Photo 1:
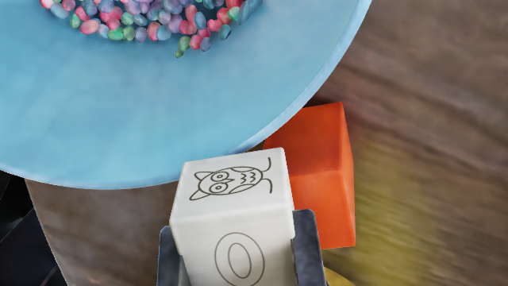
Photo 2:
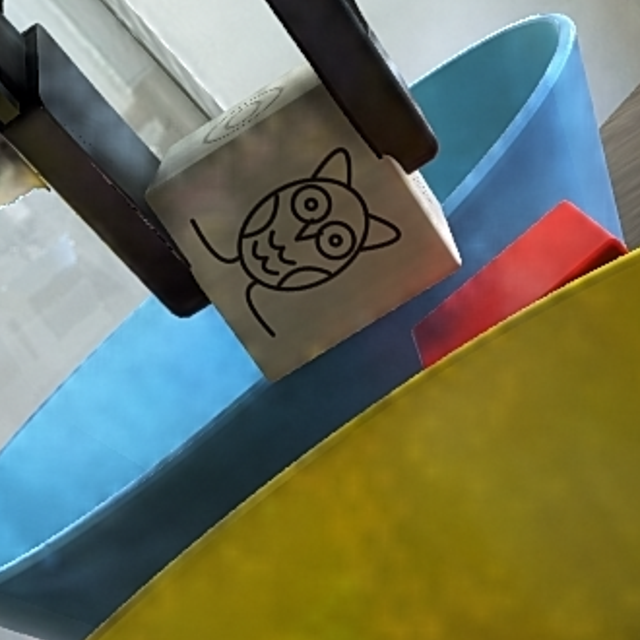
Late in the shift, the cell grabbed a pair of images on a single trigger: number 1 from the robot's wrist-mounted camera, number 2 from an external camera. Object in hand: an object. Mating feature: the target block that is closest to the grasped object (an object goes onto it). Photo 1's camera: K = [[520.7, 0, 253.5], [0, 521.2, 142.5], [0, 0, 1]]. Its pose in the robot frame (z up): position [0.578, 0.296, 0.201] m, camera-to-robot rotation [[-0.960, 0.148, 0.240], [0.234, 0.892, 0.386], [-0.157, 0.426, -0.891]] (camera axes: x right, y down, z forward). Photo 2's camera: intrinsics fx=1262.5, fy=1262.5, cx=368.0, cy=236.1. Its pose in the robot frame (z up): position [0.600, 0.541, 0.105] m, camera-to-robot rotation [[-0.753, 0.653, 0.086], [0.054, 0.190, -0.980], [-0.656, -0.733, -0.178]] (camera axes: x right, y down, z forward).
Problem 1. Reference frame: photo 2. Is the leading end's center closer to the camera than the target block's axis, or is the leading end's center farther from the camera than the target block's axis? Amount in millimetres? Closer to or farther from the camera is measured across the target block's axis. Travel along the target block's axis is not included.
Farther, 15.8 mm
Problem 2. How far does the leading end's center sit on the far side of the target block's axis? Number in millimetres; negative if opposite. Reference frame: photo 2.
+15.8
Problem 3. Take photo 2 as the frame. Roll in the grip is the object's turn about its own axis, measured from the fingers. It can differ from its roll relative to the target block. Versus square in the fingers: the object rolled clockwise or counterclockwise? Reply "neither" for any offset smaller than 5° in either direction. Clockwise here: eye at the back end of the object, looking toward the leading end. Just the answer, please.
neither
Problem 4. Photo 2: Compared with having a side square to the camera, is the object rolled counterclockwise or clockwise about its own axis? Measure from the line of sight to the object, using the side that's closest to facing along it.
Clockwise
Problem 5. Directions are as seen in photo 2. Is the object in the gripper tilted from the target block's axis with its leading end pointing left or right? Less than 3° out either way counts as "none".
Left
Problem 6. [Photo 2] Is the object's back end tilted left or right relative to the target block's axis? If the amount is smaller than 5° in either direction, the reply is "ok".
Right
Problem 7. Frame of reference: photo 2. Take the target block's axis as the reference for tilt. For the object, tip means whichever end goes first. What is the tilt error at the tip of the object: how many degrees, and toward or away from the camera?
5° away from the camera
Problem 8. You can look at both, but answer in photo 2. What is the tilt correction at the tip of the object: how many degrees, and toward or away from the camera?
5° toward the camera
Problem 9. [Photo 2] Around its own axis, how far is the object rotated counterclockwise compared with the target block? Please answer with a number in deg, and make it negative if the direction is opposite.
-4
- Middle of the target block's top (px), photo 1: (304,215)
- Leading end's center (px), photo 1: (242,196)
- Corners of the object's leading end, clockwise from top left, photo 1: (182,161), (283,145), (297,228), (205,241)
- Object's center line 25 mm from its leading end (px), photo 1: (240,249)
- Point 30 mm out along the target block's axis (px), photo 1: (296,276)
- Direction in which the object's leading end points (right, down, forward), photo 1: [0.00, -0.46, 0.89]
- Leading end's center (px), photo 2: (362,291)
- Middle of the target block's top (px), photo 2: (501,287)
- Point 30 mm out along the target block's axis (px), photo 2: (347,111)
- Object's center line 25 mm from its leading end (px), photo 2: (262,143)
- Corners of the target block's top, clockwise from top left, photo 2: (407,330), (564,195), (616,234), (428,394)
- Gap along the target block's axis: 8.4 mm
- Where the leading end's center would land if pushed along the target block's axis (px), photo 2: (401,334)
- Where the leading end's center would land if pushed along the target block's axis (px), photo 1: (246,182)
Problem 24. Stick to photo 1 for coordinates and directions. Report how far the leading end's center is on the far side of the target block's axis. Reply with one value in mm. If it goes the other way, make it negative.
-7.2
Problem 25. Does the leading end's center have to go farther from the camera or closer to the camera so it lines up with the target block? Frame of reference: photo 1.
Farther
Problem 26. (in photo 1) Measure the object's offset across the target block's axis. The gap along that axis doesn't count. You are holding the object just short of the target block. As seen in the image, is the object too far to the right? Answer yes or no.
No
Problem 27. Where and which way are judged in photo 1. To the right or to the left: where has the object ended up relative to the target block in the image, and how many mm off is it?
To the left, 20.0 mm
